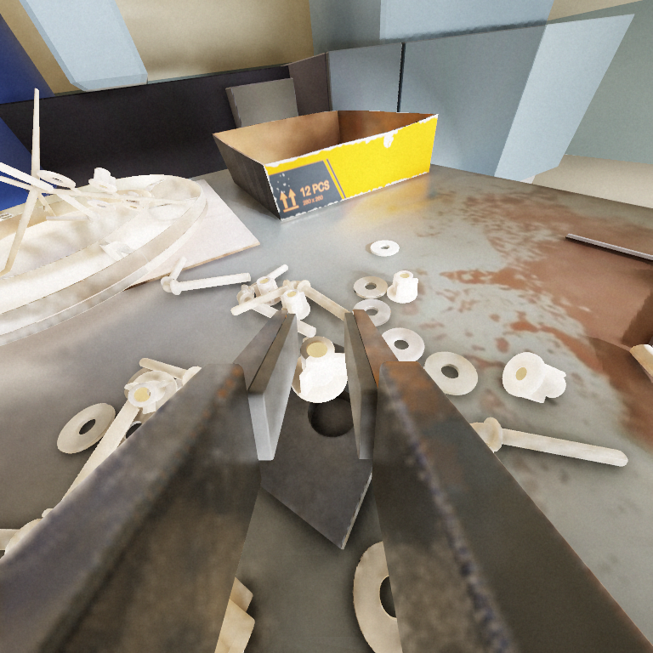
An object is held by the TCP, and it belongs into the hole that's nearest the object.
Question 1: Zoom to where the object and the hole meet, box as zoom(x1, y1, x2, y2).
zoom(250, 330, 390, 470)
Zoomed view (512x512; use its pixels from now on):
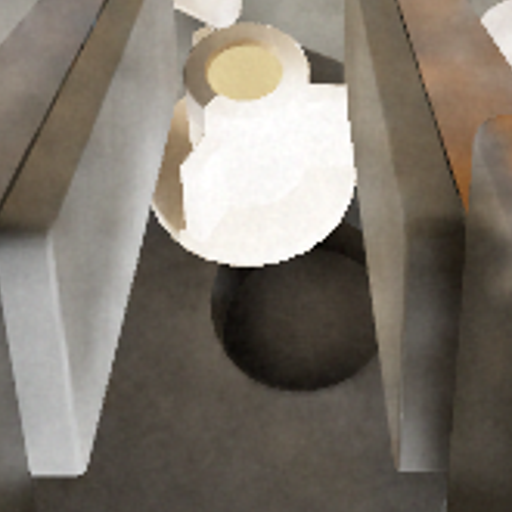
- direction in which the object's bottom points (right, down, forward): [0.01, 0.69, 0.72]
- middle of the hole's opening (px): (301, 295)
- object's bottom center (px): (251, 168)
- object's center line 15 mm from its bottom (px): (246, 90)
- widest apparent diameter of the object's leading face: 208 px
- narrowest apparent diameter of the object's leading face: 180 px
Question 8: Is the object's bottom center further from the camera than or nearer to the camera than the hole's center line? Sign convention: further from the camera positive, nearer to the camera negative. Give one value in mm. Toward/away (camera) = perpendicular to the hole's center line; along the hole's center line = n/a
+4
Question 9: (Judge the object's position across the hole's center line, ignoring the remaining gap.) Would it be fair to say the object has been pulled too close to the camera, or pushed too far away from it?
pushed
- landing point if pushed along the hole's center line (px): (276, 272)
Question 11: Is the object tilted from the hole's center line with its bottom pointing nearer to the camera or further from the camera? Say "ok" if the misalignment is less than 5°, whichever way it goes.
ok
